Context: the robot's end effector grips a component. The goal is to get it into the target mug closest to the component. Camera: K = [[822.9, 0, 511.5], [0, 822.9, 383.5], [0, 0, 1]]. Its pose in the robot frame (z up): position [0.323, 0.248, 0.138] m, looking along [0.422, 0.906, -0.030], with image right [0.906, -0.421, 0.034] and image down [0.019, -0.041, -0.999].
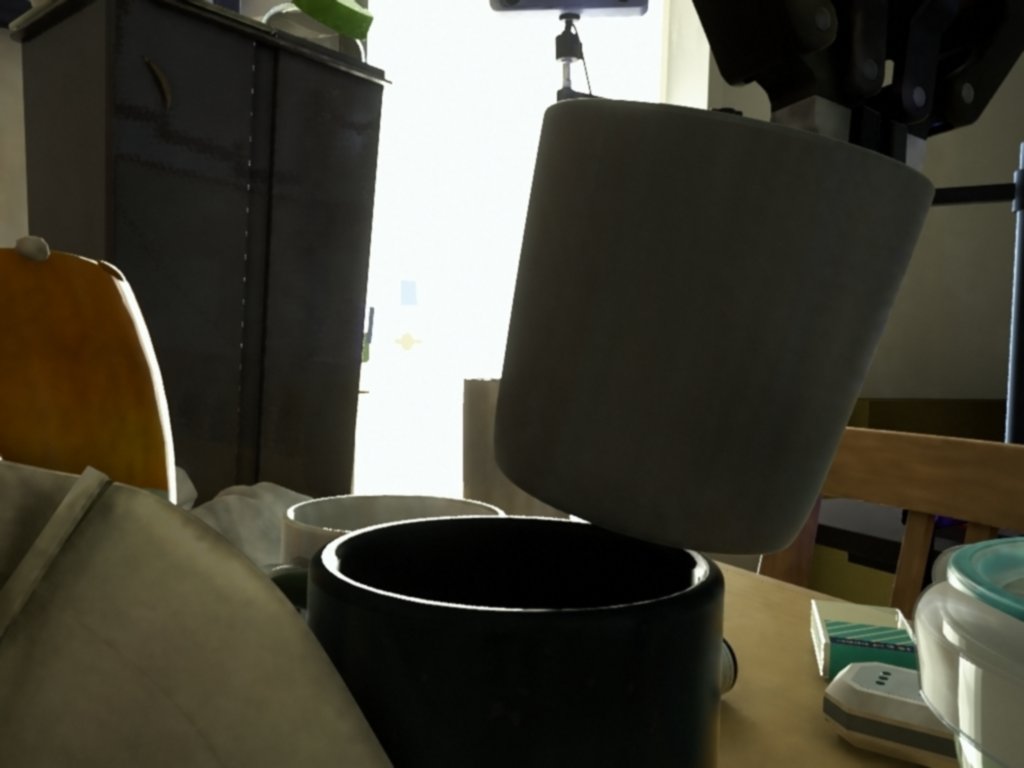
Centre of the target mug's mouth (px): (516, 553)
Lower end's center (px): (640, 492)
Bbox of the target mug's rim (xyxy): [331, 517, 701, 608]
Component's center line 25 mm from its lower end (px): (666, 396)
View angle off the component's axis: 75.2°
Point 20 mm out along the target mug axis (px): (519, 468)
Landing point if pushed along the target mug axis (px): (637, 546)
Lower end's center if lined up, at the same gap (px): (518, 495)
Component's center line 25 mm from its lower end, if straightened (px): (644, 391)
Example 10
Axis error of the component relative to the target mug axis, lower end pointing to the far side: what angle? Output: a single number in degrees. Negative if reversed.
7.3
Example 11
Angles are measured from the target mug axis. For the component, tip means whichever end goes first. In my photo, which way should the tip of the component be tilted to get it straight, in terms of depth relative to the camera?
Toward the camera
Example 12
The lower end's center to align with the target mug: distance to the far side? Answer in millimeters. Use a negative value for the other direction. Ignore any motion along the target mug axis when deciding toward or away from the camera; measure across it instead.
-14.5
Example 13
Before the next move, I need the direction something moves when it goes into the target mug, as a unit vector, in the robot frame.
[0.00, 0.00, -1.00]
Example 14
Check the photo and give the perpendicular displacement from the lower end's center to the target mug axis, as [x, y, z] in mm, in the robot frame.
[-32.5, 2.1, 0.0]
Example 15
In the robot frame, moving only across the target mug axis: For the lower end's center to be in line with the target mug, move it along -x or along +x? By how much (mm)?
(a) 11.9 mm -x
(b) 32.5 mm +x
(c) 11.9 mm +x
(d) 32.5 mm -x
d
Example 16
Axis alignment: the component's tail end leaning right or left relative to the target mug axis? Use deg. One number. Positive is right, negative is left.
11.8
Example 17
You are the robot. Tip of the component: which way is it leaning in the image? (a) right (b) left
b
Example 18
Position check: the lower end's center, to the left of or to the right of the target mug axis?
Right
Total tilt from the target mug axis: 13.9°
